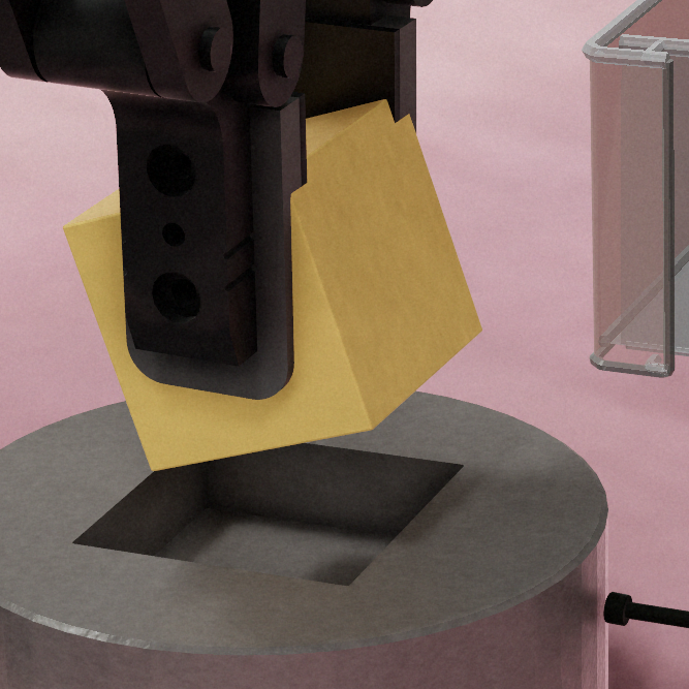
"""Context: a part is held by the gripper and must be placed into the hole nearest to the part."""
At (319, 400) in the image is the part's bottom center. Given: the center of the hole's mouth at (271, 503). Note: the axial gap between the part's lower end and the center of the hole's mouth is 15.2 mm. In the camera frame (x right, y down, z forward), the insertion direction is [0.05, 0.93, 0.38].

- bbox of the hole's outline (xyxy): [71, 428, 464, 586]
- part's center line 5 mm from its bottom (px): (306, 364)
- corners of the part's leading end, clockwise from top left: (150, 472), (270, 373), (484, 330), (373, 430)
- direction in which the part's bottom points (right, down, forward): [0.33, 0.92, 0.22]
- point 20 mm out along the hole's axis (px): (266, 358)
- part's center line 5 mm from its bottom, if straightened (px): (318, 363)
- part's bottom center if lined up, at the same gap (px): (267, 394)
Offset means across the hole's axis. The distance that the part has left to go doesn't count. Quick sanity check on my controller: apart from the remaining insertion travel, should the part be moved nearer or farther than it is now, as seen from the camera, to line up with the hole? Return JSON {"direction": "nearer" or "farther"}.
{"direction": "farther"}
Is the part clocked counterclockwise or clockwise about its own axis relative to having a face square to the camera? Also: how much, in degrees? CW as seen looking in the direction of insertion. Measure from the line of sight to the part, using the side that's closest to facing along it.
clockwise, 31°
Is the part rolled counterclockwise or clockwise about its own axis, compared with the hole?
clockwise
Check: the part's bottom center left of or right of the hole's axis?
right
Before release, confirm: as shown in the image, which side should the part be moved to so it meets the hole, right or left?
Left
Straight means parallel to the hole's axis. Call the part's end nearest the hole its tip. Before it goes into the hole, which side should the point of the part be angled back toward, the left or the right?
It should be angled back toward the left.
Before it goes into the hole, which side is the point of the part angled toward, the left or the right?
It's angled toward the right.
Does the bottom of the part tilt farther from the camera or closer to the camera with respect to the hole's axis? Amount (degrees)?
closer, 8°
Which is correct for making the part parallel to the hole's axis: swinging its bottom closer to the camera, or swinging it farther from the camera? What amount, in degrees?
farther, 8°
